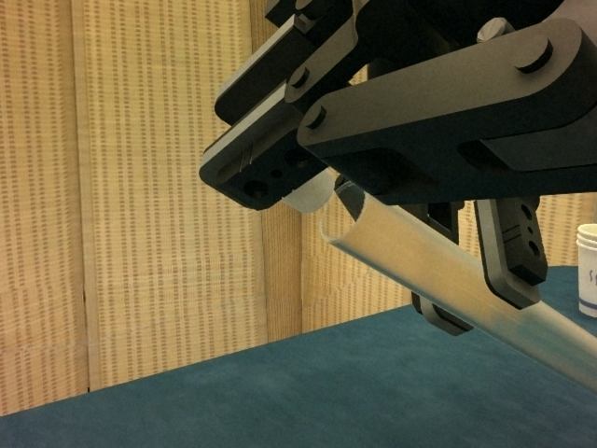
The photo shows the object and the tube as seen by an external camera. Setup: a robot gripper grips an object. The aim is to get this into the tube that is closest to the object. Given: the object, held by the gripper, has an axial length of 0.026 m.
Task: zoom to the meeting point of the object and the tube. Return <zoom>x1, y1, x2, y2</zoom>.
<zoom>260, 150, 380, 270</zoom>
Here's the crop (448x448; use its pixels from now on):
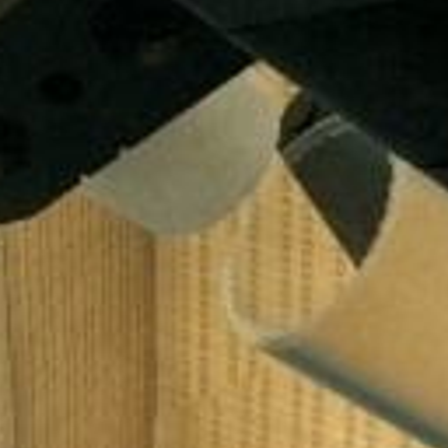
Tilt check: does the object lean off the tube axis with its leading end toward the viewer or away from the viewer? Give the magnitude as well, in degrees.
Away, 4°
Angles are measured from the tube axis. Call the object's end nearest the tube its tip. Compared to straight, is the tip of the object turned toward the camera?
No
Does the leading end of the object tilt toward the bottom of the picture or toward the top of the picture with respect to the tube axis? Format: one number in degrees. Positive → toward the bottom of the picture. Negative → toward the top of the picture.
+6
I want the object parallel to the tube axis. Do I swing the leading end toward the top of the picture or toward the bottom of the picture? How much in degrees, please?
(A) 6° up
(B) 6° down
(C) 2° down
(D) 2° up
A
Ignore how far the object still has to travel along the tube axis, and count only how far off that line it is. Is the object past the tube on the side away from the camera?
Yes
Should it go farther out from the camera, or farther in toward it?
Farther in toward the camera, 9 mm.
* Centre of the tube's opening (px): (305, 226)
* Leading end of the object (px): (214, 163)
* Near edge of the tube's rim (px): (359, 259)
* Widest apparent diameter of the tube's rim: 233 px
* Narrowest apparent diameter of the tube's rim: 121 px
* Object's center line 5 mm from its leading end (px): (174, 131)
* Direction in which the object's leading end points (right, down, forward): [0.68, 0.50, 0.54]
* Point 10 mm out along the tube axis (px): (211, 168)
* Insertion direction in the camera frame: [0.76, 0.44, 0.48]
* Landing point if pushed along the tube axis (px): (260, 192)
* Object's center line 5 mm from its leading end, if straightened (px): (169, 135)
